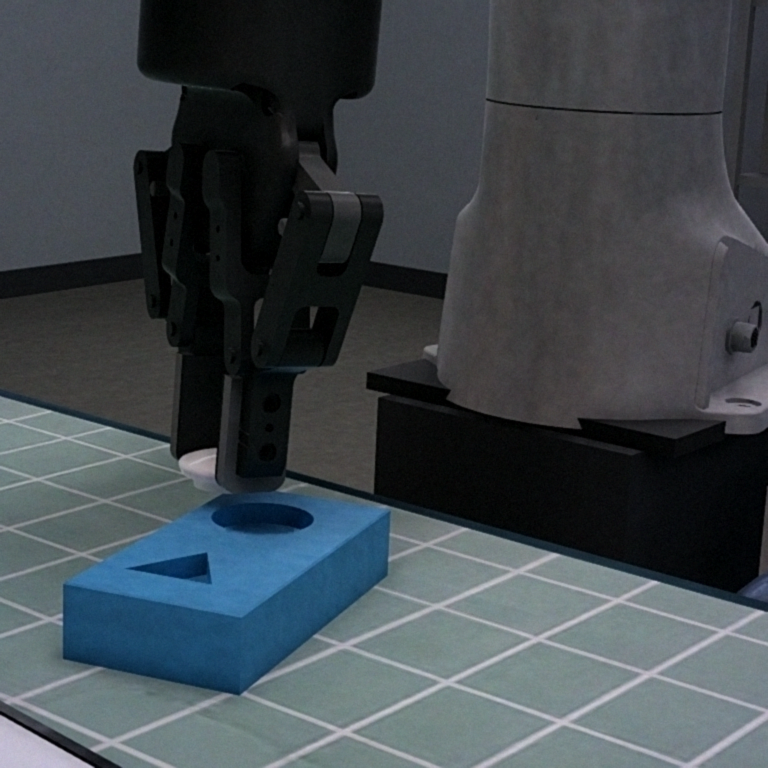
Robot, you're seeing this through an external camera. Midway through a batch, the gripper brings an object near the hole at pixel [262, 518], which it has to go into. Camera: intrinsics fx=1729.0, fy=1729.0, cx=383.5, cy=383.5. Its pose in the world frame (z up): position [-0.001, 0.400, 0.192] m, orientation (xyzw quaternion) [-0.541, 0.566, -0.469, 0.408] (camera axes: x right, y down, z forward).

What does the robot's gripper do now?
Tilt the object's back end 2° left, pivoting on its leading end. Shift the object 13 mm right and 17 mm towards the camera. Then slide it straight in.
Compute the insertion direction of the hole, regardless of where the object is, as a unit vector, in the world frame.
[0.00, 0.00, -1.00]
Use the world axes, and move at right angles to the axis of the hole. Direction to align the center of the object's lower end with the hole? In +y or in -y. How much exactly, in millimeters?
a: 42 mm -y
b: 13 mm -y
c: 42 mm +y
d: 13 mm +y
b
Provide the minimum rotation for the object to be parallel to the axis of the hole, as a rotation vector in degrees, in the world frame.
[-2, -1, 0]
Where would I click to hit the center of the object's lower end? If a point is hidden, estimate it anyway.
(222, 485)
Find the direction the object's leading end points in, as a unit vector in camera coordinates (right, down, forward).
[-0.08, 0.98, 0.20]
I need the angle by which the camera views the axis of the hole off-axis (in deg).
72°
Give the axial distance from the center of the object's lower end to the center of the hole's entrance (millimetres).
5 mm
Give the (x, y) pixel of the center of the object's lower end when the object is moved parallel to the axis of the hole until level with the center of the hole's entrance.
(222, 501)
